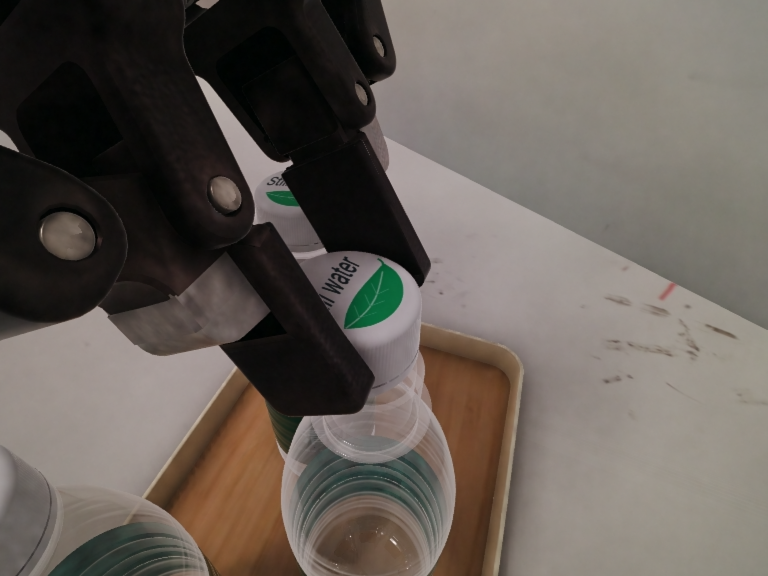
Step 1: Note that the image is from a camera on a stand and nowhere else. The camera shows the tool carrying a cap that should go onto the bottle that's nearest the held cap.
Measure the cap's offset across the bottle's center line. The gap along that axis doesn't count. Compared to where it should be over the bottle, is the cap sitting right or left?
left
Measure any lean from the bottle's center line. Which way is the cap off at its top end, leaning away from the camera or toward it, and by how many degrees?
Away from the camera, 4°
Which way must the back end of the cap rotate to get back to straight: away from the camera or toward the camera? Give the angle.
Toward the camera, 4°
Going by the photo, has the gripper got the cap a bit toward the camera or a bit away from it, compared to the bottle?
A bit away from the camera, 2.5 mm.
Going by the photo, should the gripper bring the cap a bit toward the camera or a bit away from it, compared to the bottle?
A bit toward the camera, 2.5 mm.
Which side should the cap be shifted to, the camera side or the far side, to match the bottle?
The camera side, 2.5 mm.
